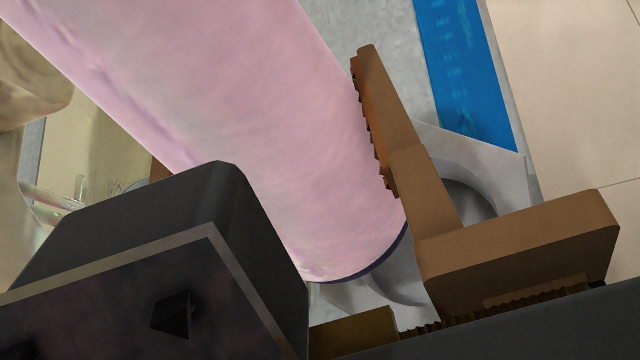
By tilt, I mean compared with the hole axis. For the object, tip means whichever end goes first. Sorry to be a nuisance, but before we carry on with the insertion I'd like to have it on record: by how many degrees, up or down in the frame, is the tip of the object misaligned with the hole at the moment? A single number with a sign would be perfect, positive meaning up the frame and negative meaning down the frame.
-9°

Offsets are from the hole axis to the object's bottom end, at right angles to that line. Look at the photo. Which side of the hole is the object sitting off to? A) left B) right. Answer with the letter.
A

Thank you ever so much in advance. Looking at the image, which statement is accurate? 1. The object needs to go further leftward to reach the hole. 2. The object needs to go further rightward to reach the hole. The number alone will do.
2

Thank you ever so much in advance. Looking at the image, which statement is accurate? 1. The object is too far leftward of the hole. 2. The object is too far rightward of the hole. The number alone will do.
1
